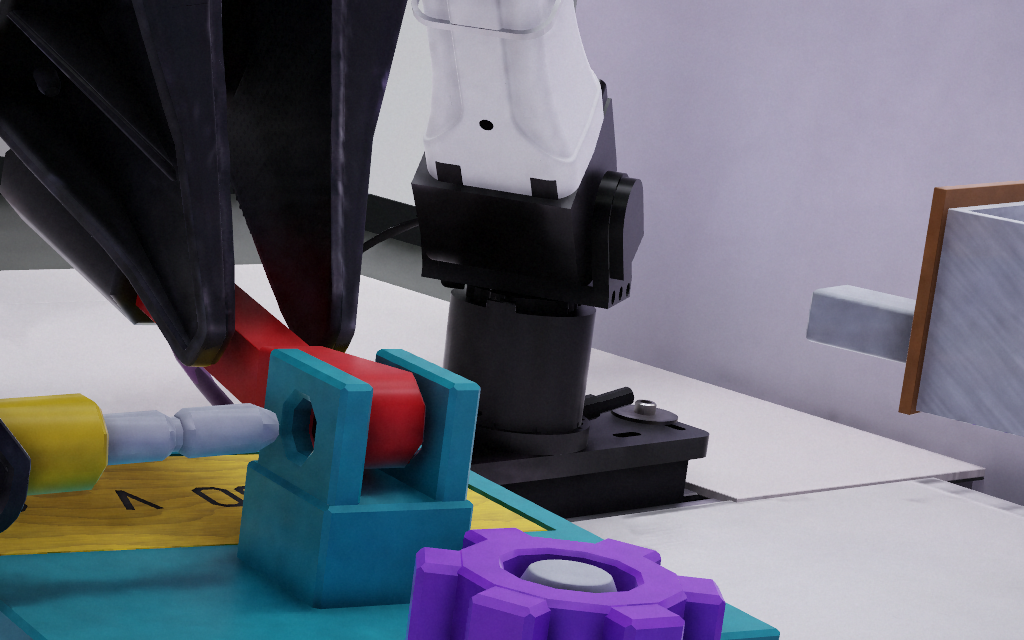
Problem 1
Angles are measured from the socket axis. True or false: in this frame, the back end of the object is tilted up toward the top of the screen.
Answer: False
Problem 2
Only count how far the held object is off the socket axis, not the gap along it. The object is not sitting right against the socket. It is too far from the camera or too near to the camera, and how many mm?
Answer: Too far from the camera, by 2.9 mm.
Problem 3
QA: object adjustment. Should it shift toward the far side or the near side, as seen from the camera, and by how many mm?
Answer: Near side, 2.9 mm
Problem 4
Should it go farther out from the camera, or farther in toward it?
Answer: Farther in toward the camera, 2.9 mm.
